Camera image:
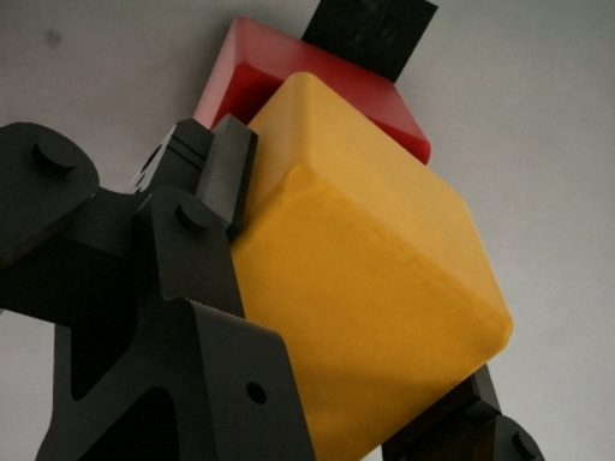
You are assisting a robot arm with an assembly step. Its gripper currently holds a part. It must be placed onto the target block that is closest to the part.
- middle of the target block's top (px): [296, 200]
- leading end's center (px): [314, 208]
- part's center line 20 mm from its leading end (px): [315, 259]
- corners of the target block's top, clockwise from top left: [239, 66], [437, 151], [342, 309], [160, 249]
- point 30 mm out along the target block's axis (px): [309, 275]
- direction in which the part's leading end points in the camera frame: [0.00, -0.52, 0.85]
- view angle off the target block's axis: 28°
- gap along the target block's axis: 4.2 mm
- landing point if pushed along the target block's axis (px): [312, 200]
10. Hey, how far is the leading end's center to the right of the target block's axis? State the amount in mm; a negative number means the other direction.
3.5
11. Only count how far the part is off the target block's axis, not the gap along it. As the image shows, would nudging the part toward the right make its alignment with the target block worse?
Yes
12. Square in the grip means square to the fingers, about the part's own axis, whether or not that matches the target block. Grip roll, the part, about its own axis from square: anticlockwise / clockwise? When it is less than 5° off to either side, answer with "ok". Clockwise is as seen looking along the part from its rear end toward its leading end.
ok
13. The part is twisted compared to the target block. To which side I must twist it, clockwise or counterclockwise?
Counterclockwise
